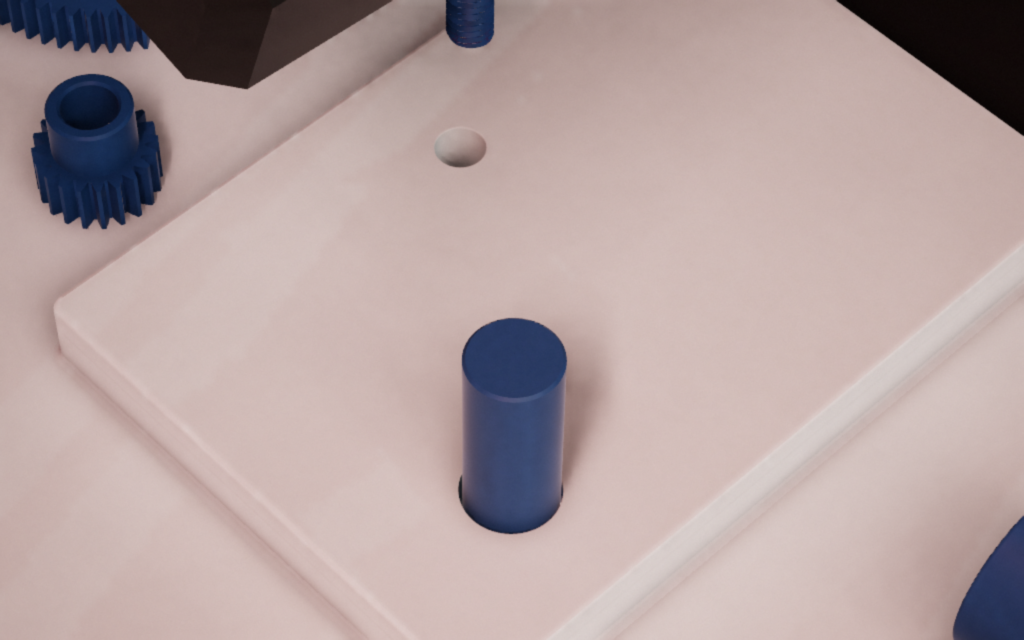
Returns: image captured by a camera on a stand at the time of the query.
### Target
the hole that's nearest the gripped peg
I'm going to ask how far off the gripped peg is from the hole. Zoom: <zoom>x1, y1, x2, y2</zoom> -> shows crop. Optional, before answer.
<zoom>320, 0, 580, 260</zoom>
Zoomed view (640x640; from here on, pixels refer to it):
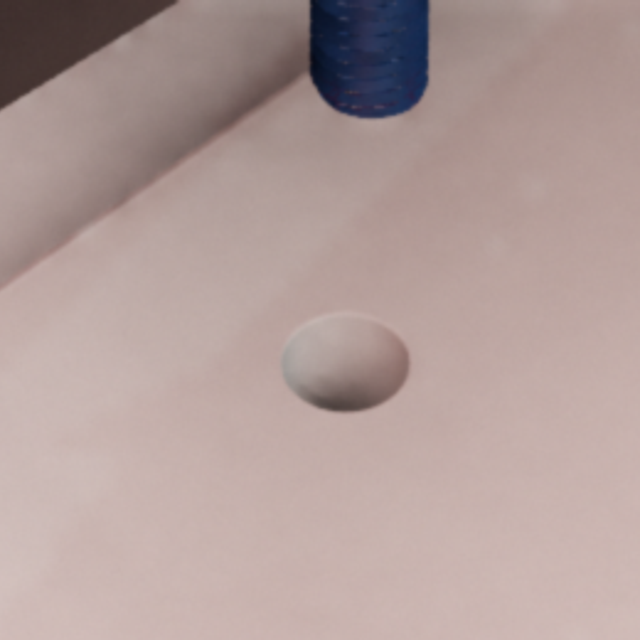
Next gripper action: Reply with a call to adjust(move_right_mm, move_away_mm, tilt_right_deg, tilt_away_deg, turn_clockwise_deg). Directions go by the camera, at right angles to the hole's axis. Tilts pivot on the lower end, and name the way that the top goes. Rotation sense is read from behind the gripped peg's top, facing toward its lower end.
adjust(-1.7, 1.1, 0, -6, 0)
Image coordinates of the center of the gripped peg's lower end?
[368, 80]
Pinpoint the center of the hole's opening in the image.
[345, 361]
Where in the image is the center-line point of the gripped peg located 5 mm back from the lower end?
[369, 24]
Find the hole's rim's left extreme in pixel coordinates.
[282, 361]
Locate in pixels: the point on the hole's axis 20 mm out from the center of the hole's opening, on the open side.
[344, 175]
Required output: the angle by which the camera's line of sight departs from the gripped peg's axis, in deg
48°
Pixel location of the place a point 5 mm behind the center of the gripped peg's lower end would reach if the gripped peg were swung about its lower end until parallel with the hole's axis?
[368, 29]
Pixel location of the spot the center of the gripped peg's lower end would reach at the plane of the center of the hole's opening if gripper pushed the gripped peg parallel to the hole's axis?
[368, 373]
